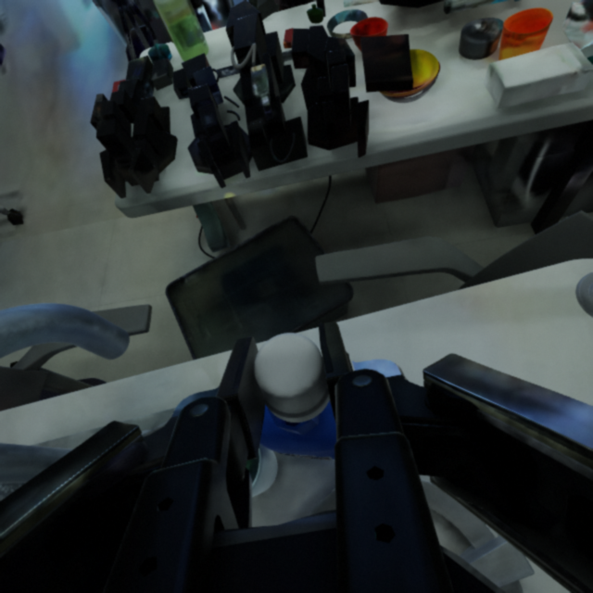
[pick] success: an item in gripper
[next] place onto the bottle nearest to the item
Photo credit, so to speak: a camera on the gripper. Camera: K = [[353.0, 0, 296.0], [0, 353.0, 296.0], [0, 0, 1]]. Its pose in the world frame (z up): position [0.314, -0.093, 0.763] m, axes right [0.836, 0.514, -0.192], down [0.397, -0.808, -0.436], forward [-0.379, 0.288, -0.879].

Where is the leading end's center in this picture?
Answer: (297, 386)
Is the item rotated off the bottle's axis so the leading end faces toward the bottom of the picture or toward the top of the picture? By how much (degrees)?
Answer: 5.6° down
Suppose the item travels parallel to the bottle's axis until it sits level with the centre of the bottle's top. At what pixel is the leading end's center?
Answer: (306, 396)
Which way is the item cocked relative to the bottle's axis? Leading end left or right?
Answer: Left
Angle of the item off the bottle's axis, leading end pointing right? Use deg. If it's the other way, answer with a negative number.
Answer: -3.3
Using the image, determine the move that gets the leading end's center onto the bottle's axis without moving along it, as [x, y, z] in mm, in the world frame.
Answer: [-3.7, -5.9, 0.0]
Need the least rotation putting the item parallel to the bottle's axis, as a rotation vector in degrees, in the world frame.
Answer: [7, 0, 0]
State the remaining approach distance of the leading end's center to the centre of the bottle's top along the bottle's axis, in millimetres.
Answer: 20 mm
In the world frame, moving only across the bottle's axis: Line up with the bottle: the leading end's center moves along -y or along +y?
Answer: -y
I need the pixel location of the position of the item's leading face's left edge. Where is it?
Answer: (262, 387)
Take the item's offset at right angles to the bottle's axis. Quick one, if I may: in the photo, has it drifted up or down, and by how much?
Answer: Up, 3 mm
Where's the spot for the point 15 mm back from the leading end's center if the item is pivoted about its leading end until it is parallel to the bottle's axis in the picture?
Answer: (288, 376)
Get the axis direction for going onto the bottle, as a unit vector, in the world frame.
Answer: [0.00, 0.00, -1.00]
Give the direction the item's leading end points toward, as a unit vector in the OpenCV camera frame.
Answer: [0.13, 0.53, 0.84]
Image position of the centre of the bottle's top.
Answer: (291, 404)
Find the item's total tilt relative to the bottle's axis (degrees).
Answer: 6.5
